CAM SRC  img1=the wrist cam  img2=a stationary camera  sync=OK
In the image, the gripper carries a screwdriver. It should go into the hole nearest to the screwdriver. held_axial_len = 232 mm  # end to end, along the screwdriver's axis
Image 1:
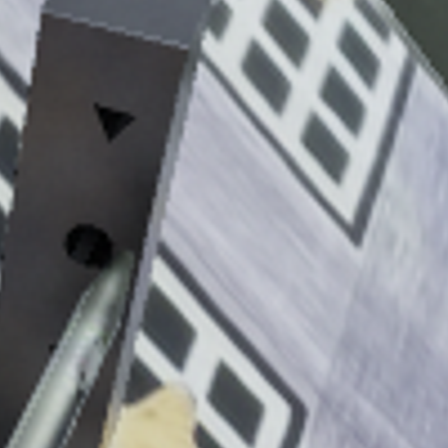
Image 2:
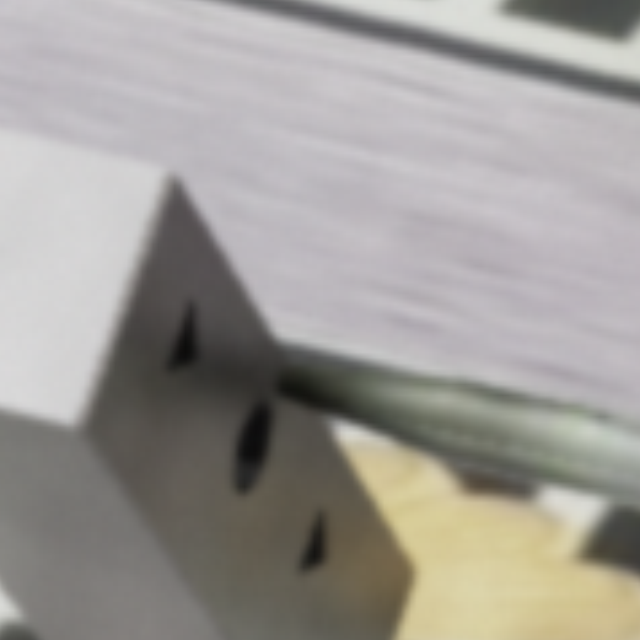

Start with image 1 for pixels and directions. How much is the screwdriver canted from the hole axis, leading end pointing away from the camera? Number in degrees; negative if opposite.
6
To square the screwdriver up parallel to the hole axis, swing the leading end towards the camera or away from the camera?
towards
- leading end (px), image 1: [125, 256]
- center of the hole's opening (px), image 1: [88, 246]
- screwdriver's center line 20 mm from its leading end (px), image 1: [90, 326]
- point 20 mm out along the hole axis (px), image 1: [53, 329]
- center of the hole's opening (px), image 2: [252, 447]
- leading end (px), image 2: [283, 380]
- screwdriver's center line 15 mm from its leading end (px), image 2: [461, 423]
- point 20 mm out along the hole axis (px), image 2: [500, 509]
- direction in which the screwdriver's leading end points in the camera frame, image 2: [-0.89, -0.23, 0.40]
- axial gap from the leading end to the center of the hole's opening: 0.7 mm
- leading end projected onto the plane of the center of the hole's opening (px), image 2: [275, 378]
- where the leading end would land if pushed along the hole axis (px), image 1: [126, 253]
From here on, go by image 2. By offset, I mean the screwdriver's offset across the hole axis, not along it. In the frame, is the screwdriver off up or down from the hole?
up
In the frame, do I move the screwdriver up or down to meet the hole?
down
